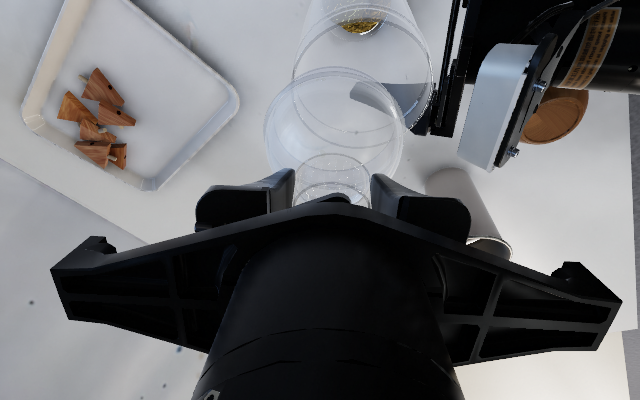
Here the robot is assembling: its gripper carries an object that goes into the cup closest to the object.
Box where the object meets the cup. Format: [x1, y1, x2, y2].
[130, 0, 430, 300]
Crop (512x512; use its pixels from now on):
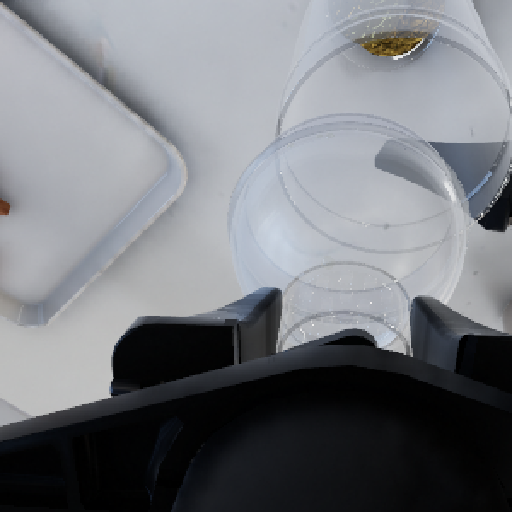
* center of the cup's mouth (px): (393, 160)
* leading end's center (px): (348, 213)
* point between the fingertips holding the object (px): (344, 326)
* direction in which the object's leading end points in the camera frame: [0.05, -0.72, 0.69]
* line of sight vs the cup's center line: 30°
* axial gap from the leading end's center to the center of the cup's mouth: 0.24 cm
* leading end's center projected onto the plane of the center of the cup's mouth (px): (348, 210)
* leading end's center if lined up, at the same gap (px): (394, 163)
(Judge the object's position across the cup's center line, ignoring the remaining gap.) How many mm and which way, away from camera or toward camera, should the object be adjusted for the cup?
20.4 mm toward the camera.
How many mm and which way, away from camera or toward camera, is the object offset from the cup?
20.4 mm away from the camera.
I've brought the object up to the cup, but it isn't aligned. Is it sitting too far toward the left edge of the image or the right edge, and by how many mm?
The left edge, 16.8 mm
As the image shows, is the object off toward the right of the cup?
No
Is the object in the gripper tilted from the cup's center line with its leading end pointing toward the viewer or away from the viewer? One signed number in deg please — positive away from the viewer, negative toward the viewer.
1
